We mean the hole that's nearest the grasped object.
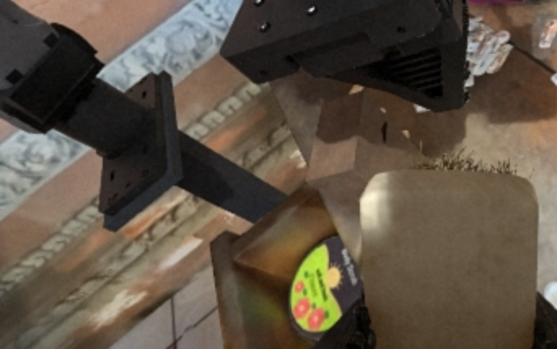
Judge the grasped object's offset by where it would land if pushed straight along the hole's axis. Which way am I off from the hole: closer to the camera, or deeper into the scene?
Closer to the camera.

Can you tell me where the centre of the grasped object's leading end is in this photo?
(416, 105)

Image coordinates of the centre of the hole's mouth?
(384, 130)

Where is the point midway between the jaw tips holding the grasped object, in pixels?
(450, 98)

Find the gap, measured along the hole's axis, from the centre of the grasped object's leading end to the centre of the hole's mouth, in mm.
24.4 mm
